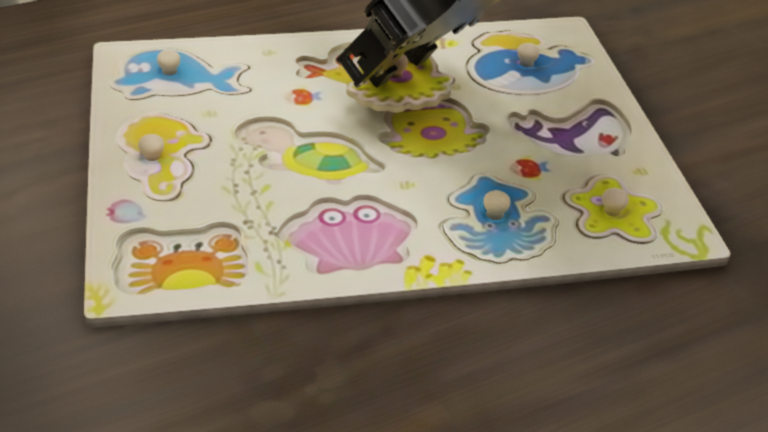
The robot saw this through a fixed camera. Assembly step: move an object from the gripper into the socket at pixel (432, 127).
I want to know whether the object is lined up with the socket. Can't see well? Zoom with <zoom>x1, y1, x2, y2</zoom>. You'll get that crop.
<zoom>280, 0, 610, 330</zoom>
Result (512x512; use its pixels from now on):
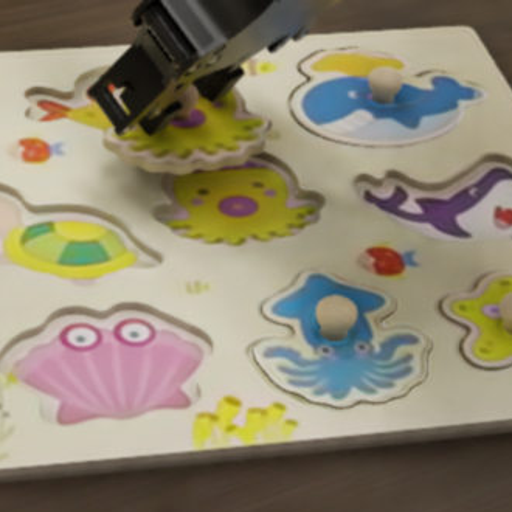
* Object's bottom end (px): (183, 126)
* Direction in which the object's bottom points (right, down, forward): [-0.07, 0.71, 0.70]
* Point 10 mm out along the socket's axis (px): (238, 173)
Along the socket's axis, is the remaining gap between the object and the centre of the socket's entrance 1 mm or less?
No
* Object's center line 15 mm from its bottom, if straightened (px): (185, 90)
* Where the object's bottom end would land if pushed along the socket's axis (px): (181, 156)
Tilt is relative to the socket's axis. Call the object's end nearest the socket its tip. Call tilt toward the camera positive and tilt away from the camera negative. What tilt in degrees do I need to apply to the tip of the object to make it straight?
+3°
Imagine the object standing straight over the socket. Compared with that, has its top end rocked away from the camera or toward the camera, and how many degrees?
Toward the camera, 3 degrees.
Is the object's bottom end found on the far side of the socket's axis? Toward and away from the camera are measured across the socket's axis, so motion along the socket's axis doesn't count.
Yes
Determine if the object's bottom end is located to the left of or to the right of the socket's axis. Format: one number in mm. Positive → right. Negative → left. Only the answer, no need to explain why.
-20.4
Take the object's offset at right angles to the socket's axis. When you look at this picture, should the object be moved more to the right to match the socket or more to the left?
right
